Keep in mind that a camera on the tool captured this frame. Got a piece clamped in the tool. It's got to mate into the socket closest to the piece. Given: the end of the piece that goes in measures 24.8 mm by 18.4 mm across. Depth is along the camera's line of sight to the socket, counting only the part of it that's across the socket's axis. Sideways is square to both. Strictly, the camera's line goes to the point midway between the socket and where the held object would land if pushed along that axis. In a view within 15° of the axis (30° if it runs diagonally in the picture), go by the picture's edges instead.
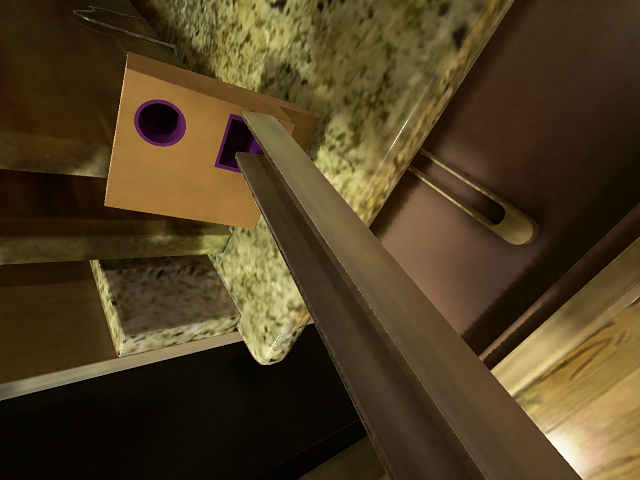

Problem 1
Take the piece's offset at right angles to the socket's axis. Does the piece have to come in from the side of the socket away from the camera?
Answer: No

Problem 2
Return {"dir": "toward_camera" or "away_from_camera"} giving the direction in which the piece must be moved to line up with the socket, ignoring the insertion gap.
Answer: {"dir": "away_from_camera"}

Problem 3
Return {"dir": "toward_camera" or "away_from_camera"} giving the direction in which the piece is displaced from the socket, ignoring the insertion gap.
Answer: {"dir": "toward_camera"}

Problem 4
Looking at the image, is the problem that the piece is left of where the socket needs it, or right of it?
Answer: It's right of it.

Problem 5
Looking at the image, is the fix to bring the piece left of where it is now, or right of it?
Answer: The fix is to bring it left.

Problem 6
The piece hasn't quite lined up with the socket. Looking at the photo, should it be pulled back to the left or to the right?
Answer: It should be pulled back to the left.

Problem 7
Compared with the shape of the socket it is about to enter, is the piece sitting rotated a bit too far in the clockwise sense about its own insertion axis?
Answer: No
